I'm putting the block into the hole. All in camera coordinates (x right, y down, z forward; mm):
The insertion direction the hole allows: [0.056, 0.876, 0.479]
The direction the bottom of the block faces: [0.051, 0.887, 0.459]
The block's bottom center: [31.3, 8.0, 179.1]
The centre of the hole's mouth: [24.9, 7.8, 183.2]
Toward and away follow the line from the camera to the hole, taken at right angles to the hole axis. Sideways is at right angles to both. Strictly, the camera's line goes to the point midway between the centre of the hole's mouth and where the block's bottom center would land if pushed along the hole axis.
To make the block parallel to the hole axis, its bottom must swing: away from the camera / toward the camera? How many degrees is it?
away, 1°
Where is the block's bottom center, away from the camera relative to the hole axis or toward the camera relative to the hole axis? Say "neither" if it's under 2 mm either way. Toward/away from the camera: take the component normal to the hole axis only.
toward
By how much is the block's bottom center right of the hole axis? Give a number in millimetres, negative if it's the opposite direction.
7.0
